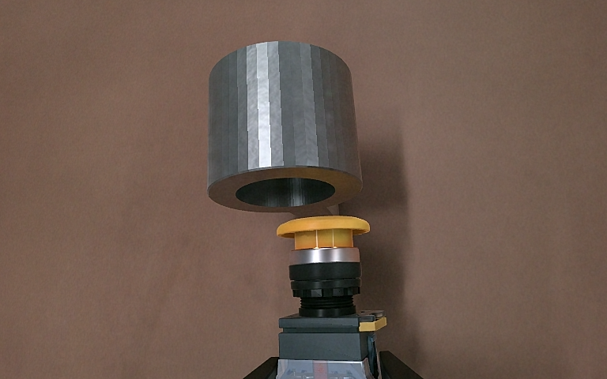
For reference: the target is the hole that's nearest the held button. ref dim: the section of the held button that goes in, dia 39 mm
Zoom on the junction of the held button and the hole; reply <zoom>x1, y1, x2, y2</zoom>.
<zoom>90, 39, 430, 379</zoom>
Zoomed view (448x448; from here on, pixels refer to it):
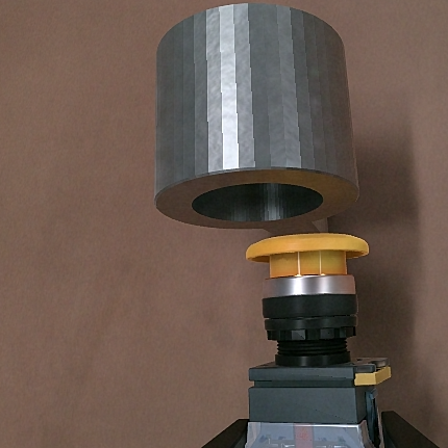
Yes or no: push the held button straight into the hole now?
No. Tilt the held button's back end 5 deg toward the camera, pivoting on its leading end. Shift the held button 15.0 mm left and 4.1 mm toward the camera. Then slide it straight in.
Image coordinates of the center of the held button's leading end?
x=306, y=237
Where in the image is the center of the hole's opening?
x=257, y=204
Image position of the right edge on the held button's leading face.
x=357, y=235
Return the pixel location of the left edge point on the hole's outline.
x=192, y=208
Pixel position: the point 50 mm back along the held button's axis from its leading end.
x=315, y=401
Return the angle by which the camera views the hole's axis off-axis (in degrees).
73 deg
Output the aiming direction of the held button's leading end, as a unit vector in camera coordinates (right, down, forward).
[-0.05, -0.98, 0.21]
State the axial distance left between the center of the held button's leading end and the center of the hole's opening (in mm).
10.9 mm
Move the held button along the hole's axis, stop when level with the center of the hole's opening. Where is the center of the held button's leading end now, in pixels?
x=304, y=205
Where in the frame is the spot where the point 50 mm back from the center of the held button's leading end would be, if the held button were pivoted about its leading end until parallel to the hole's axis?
x=318, y=402
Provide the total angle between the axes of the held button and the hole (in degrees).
5 deg
